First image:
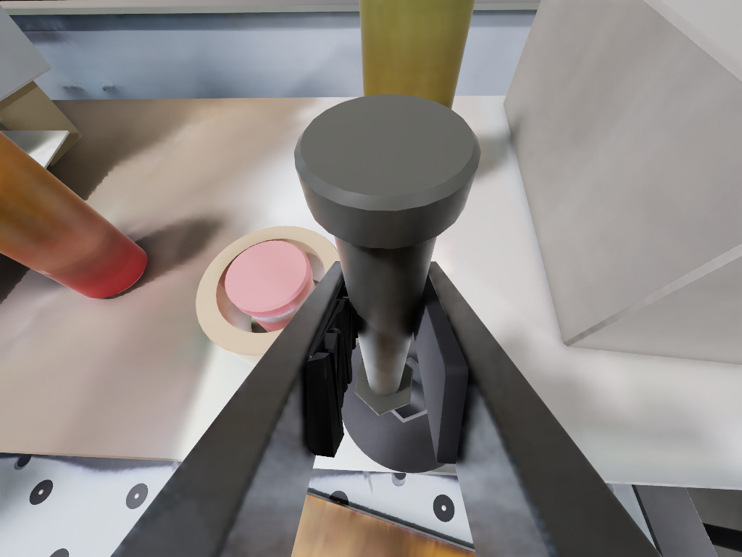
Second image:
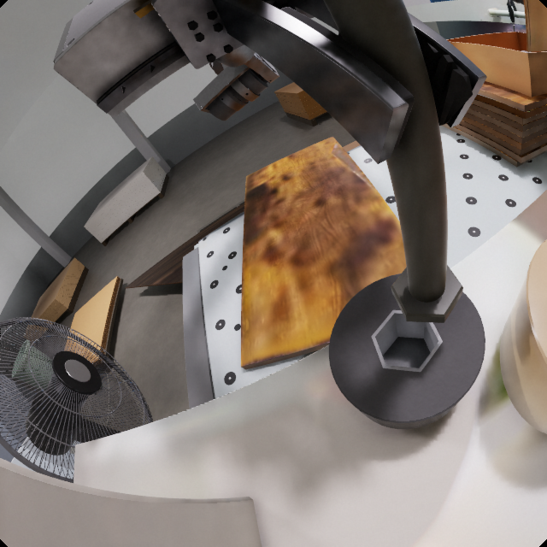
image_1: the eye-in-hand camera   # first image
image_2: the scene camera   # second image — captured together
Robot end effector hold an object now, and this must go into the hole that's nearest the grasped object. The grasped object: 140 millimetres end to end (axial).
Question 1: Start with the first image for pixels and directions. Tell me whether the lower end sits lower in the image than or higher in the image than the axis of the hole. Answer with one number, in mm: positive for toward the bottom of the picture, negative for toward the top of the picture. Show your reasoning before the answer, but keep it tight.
Lower end at (384, 382), hole at (407, 388)
Gap along the axis ≈ 26.9 mm
Pushed straight in, it lands at (383, 391)
Its miss has a component of 3.5 px toward the bottom of the picture
Scale that way ≈ 1.67 px/mm
Offset = 3.5 / 1.67 = 2.1 mm
So: 2.1
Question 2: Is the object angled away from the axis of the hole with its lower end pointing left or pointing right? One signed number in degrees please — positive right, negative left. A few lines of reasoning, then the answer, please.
Lower end at (384, 382)
50 mm back along its center line: (385, 355)
If it were straight, that would be at (385, 354)
The difference has a component of 0.6 px right
At about 2.52 px/mm, that's 0.6 / 2.52 = 0.2 mm
Its rear end leans asin(0.2 / 50) = 0° that way
So: 0
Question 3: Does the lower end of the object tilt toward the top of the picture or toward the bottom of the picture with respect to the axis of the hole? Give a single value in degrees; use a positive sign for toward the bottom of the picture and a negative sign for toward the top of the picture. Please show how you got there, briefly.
Lower end at (384, 382)
50 mm back along its center line: (385, 355)
If it were straight, that would be at (385, 354)
The difference has a component of 1.9 px toward the bottom of the picture
At about 2.5 px/mm, that's 1.9 / 2.5 = 0.8 mm
Its rear end leans asin(0.8 / 50) = 1° that way, so its lower end points toward the top of the picture
So: -1
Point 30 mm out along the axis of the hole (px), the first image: (411, 376)
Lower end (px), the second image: (427, 294)
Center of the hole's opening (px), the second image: (406, 339)
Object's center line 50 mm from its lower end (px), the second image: (421, 209)
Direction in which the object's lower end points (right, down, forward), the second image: [0.46, 0.60, 0.65]
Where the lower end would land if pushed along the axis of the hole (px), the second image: (426, 320)
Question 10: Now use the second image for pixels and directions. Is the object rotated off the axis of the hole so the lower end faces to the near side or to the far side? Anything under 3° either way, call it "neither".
neither
